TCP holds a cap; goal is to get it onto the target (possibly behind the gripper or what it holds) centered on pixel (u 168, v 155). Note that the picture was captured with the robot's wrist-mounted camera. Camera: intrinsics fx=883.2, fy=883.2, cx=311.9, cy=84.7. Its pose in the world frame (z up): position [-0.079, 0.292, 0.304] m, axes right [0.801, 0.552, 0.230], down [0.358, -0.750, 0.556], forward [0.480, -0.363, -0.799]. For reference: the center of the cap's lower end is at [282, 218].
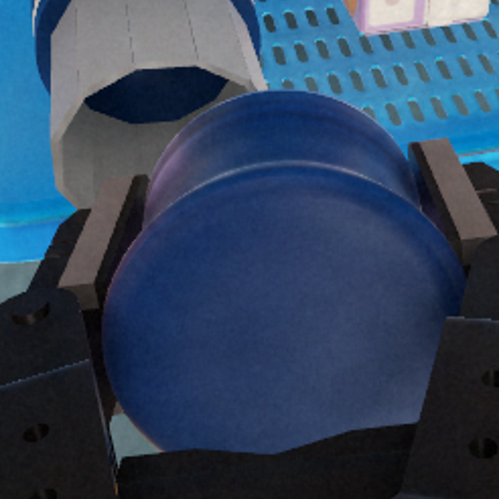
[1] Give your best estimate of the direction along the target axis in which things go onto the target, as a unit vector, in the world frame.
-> [0.00, 0.00, -1.00]
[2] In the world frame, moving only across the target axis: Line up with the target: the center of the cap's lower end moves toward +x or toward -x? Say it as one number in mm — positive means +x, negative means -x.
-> -17.4
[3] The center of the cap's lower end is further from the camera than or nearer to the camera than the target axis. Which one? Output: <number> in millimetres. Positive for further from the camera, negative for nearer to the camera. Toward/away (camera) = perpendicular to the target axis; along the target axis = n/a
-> 7.1
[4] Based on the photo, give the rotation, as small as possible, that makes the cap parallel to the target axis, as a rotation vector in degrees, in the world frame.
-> [8, 17, 0]
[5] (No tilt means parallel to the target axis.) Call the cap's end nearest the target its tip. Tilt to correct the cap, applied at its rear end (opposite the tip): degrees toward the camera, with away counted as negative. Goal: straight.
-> -17°
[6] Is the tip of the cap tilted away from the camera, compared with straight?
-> Yes
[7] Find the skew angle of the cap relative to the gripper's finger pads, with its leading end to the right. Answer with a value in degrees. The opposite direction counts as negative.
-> -2
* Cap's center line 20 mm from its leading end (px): [286, 280]
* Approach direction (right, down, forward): [-0.23, -0.56, 0.80]
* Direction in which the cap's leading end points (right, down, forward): [-0.06, -0.32, 0.95]
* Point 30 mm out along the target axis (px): [187, 278]
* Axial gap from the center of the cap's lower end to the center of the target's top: 15.1 mm
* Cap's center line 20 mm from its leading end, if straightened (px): [309, 306]
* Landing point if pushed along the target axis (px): [266, 162]
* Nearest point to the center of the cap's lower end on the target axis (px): [177, 212]
